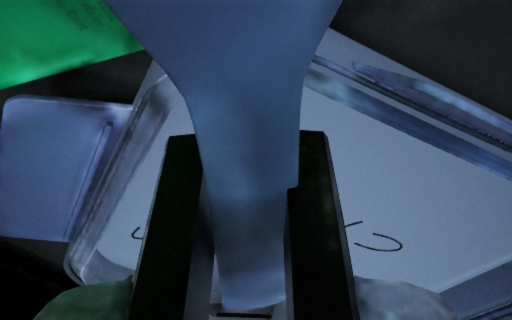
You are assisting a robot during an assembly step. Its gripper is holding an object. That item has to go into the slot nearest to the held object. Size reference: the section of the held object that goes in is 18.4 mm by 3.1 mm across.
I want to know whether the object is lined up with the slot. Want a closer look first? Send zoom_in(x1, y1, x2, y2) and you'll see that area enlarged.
zoom_in(200, 170, 350, 320)
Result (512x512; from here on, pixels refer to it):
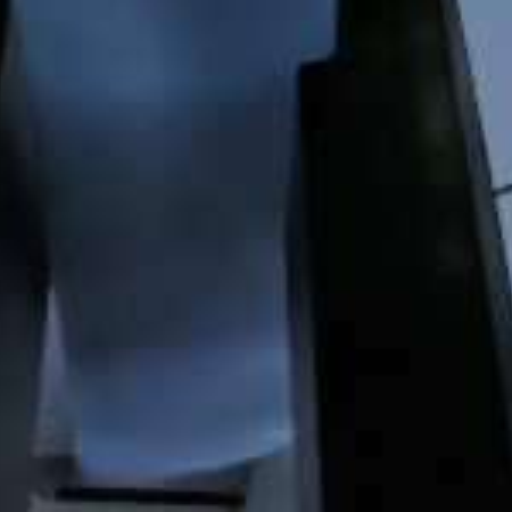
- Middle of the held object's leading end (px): (193, 457)
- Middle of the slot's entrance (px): (141, 480)
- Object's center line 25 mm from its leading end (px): (187, 379)
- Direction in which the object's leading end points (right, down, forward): [0.02, 0.47, 0.88]
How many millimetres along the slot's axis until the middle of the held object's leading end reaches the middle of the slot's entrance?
Unclear when looking along the axis: probably 2 to 19 mm. A look from the side would help.
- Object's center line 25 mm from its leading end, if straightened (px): (189, 410)
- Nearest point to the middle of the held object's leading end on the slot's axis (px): (137, 468)
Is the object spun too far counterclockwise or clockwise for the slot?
Counterclockwise
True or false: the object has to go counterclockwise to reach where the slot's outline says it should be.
False.
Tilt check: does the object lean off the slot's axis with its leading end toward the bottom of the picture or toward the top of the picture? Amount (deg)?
Down, 5 degrees
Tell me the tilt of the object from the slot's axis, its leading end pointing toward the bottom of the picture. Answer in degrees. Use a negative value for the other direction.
+5
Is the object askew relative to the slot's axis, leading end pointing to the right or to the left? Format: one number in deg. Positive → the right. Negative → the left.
0
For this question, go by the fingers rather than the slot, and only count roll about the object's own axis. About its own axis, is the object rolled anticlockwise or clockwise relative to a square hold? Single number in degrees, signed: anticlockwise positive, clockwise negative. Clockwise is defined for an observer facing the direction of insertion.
+10
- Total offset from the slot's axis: 5 mm
